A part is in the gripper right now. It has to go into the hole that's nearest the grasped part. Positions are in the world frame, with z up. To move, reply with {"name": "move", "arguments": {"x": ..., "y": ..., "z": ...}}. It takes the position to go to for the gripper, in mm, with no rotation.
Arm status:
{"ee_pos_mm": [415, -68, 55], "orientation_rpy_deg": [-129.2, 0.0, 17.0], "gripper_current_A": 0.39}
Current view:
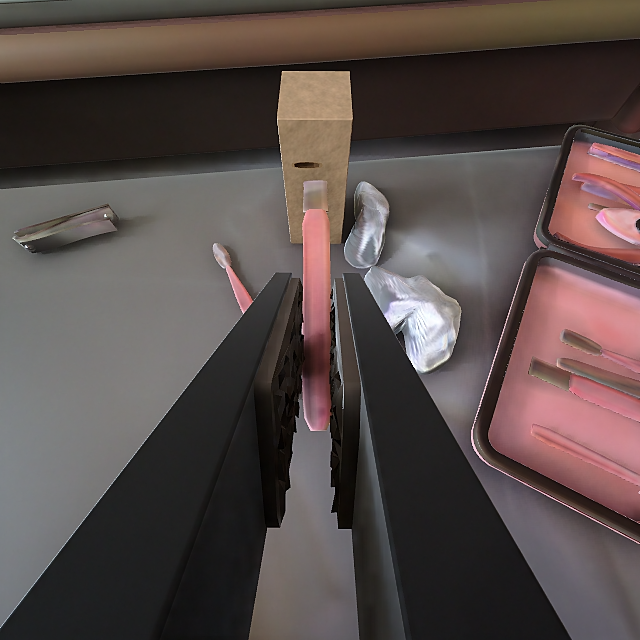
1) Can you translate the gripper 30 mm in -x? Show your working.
Now at [415, -68, 55]
Move by [-30, 0, 0]
x: 415 - 30 = 385
y: -68 + 0 = -68
z: 55 + 0 = 55
Answer: {"name": "move", "arguments": {"x": 385, "y": -68, "z": 55}}
